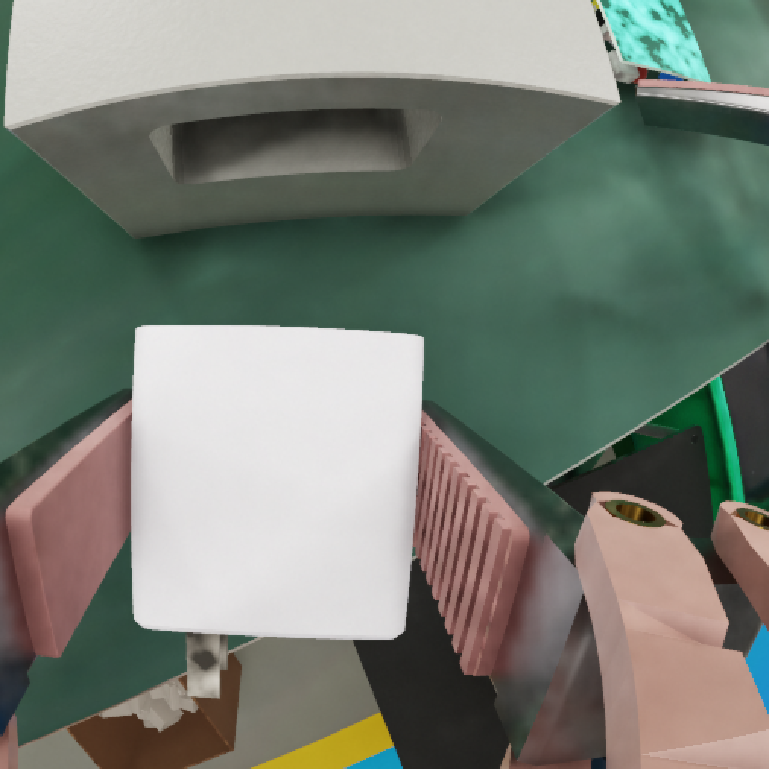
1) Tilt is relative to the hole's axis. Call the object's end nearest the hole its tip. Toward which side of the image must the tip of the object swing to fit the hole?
Left
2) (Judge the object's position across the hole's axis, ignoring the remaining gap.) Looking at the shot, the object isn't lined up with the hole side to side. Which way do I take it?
Right
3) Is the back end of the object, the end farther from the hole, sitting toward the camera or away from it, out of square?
Toward the camera
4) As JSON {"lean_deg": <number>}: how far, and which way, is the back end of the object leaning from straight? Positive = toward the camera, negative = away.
{"lean_deg": 6}
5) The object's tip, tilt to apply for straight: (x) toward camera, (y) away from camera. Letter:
x
